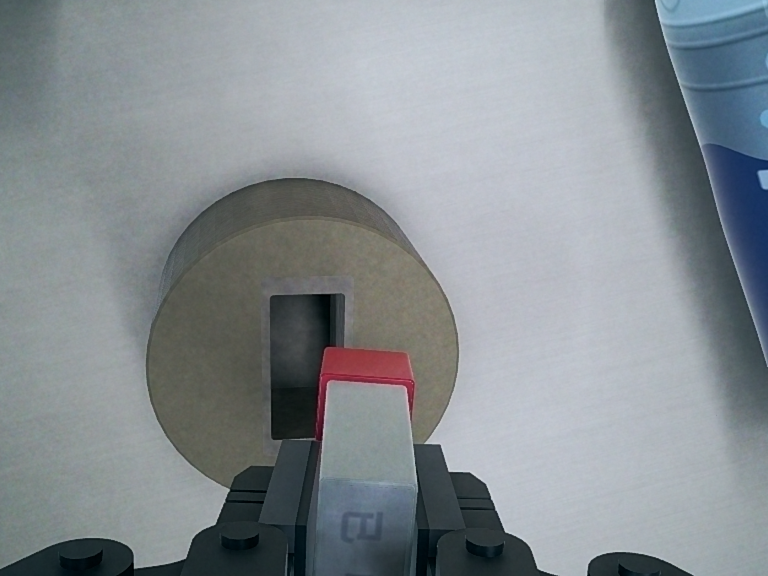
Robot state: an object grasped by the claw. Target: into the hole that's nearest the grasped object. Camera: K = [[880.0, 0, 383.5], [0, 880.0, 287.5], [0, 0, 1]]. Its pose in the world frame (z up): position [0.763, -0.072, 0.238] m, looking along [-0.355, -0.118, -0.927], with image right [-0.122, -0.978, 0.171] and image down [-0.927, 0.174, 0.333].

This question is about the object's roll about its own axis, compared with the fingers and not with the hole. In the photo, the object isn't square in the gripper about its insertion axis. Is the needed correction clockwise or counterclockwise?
Counterclockwise

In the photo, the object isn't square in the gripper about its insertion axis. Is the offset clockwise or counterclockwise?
Clockwise

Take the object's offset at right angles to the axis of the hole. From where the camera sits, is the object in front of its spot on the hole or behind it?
behind

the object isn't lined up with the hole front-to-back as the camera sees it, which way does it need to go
forward, toward the camera

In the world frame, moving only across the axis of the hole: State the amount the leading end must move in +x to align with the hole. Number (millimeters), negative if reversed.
1.3

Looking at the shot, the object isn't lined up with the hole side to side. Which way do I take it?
Left

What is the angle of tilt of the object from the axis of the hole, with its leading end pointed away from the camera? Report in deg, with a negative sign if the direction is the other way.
12

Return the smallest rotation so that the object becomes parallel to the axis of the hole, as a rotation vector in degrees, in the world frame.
[7, -11, 0]

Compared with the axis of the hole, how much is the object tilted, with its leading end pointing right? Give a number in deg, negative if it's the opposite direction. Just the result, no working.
6

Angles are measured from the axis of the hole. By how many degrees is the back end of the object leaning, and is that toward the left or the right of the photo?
6°, toward the left.

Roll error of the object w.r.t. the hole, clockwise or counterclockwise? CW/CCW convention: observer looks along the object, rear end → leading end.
clockwise

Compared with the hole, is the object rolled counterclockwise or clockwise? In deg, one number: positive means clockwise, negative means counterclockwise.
4

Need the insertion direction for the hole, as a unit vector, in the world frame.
[0.00, 0.00, -1.00]

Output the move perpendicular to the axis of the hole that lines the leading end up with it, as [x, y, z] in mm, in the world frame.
[1.3, 7.7, 0.0]

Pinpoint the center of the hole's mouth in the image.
[307, 368]

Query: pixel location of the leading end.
[359, 437]

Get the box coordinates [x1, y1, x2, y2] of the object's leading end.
[311, 346, 408, 526]

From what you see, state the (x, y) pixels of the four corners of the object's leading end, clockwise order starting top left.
[324, 346], [408, 352], [393, 526], [311, 520]

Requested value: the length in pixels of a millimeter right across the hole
4.1

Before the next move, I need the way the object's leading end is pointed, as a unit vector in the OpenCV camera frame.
[-0.03, -0.16, 0.99]

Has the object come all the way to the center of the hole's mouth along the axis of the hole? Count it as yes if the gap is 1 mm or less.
no

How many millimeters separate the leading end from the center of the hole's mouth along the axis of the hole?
35.5 mm

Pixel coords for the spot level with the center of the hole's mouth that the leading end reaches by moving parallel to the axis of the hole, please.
[338, 367]
